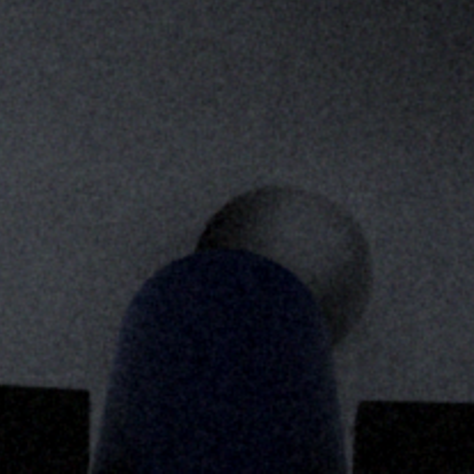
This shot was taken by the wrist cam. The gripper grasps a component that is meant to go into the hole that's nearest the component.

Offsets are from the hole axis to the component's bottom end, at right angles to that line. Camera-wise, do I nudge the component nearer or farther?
farther
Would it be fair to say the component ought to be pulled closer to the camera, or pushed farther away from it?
pushed
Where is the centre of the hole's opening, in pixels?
[283, 274]
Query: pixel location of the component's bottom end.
[224, 352]
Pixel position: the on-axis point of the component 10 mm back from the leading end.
[221, 421]
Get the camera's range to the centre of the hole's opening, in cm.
14.6 cm
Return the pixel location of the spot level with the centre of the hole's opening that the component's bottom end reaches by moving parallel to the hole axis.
[226, 207]
